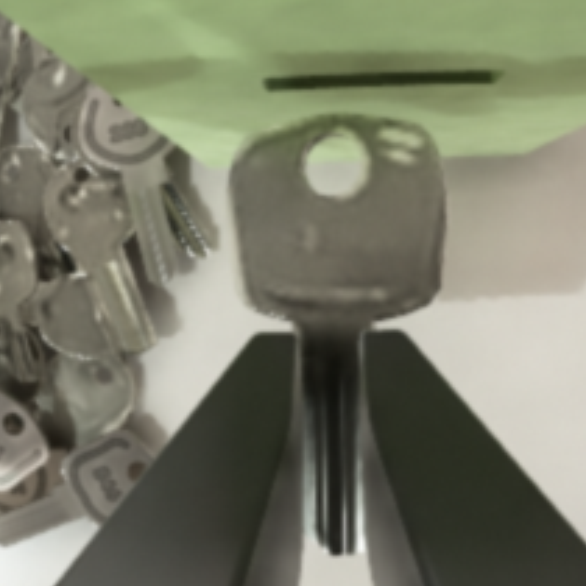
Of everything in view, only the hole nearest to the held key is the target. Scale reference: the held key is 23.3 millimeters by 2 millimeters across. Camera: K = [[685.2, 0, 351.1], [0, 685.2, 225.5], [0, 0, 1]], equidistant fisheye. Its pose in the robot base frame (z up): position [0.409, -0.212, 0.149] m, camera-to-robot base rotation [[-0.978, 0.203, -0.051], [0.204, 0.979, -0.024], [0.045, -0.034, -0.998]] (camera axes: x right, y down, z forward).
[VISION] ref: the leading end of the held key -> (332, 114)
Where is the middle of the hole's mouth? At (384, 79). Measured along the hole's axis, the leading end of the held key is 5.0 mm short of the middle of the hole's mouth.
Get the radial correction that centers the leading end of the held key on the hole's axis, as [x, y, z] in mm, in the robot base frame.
[-6.3, 1.0, -6.2]

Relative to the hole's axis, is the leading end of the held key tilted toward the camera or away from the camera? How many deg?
Away, 2.1 degrees

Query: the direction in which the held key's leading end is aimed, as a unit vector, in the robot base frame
[-0.18, -0.98, -0.03]

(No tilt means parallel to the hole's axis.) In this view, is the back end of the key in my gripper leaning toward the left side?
Yes

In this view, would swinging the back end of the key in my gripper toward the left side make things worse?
Yes

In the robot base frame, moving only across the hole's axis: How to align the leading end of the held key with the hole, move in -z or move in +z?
-z

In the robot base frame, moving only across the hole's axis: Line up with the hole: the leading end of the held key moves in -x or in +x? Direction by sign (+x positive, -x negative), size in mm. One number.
-6.3

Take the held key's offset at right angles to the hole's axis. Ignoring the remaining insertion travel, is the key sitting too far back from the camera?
No.

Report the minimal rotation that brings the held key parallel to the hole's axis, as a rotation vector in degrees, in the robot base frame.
[-2, 0, 2]

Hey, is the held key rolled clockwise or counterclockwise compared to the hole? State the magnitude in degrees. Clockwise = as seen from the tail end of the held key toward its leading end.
Counterclockwise, 15.3 degrees
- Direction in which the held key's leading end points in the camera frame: [-0.02, -1.00, 0.07]
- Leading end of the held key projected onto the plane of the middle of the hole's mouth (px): (329, 67)
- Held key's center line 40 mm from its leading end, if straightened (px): (352, 491)
